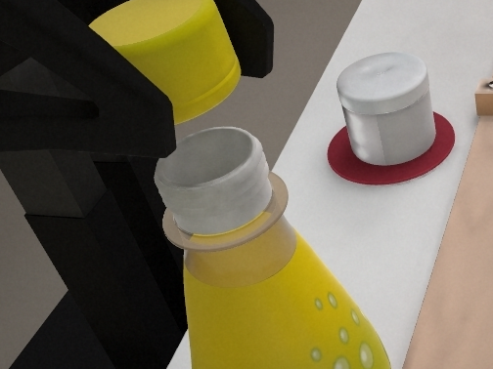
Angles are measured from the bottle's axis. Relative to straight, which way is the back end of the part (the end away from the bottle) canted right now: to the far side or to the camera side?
Far side
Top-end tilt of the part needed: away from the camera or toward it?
The top end needs tilting 2° toward the camera.
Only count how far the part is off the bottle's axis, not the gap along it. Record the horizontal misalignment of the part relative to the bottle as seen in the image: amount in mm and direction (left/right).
1.4 mm left
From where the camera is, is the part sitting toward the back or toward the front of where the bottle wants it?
front
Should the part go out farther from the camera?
Yes
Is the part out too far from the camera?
No
